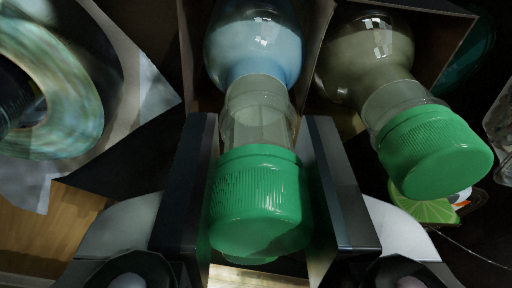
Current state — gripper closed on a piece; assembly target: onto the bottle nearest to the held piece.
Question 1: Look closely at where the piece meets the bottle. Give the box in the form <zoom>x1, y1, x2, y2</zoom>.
<zoom>180, 120, 330, 270</zoom>
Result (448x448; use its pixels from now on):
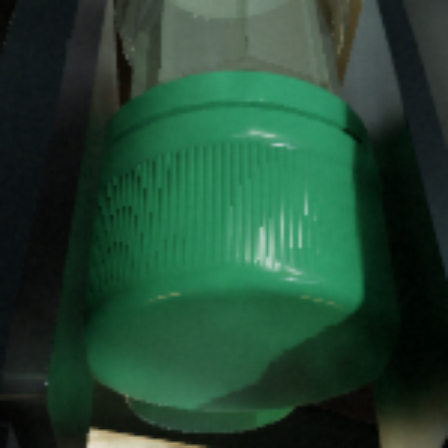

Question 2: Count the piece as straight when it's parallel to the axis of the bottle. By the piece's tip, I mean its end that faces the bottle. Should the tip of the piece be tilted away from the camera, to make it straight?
Yes

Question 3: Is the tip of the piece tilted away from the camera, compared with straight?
No

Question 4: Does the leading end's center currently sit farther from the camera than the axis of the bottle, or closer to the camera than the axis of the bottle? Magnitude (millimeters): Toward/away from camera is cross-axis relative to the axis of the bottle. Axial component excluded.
0 mm
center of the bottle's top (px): (239, 137)
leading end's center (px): (233, 160)
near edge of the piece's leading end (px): (228, 68)
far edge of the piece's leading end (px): (237, 231)
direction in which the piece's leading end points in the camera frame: [-0.01, -0.74, 0.67]
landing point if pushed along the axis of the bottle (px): (232, 139)
